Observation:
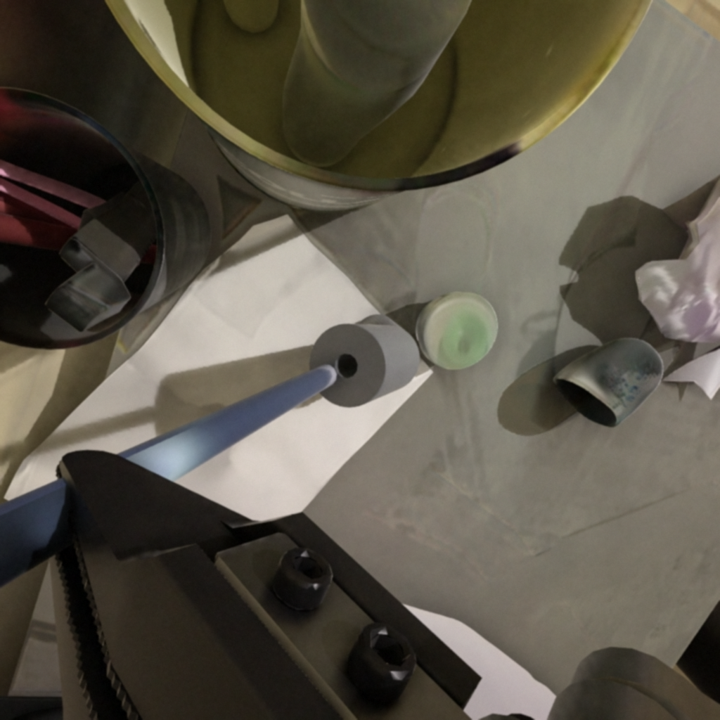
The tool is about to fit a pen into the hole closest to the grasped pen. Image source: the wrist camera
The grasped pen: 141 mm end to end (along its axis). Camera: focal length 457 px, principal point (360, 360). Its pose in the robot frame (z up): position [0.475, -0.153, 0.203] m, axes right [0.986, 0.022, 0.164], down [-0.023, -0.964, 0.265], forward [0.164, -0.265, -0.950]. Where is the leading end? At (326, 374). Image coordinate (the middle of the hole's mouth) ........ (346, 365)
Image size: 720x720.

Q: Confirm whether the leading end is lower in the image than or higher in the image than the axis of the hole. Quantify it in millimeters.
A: lower, 1.9 mm
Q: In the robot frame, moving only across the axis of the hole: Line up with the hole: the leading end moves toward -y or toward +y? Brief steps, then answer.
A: Move toward the bottom of the picture ≈ -1.9 mm, along [0.17, -0.94, 0.30]
Move further from the camera ≈ -8.3 mm, along [-0.84, -0.30, -0.44]
y: -1.9 × -0.94 + -8.3 × -0.3 = 4.3 mm
Final answer: +y
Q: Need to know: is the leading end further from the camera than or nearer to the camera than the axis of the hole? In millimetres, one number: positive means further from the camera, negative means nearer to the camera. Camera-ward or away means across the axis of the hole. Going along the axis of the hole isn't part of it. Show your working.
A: Leading end at (326, 374), hole at (346, 365)
Gap along the axis ≈ 1.6 mm
Pushed straight in, it lands at (328, 374)
Its miss has a component of 19.2 px further from the camera
Scale that way ≈ 2.31 px/mm
Offset = 19.2 / 2.31 = 8.3 mm
Final answer: 8.3
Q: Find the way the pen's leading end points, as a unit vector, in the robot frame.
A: [0.38, -0.14, -0.92]
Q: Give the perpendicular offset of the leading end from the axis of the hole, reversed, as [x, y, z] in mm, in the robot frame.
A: [6.7, 4.3, 3.1]
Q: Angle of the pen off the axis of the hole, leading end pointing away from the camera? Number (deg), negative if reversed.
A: 7
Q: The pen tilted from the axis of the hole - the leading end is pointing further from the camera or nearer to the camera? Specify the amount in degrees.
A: further, 7°
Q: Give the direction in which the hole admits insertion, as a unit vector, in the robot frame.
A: [0.51, -0.18, -0.84]
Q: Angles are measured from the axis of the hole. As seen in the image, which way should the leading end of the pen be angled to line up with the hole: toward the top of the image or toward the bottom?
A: bottom
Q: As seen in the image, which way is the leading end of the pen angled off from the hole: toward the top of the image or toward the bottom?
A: top
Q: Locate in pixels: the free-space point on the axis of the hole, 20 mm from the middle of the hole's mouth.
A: (324, 370)
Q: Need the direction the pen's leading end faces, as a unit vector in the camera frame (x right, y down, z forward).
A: [0.22, -0.12, 0.97]
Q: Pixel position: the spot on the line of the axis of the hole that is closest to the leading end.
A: (344, 366)
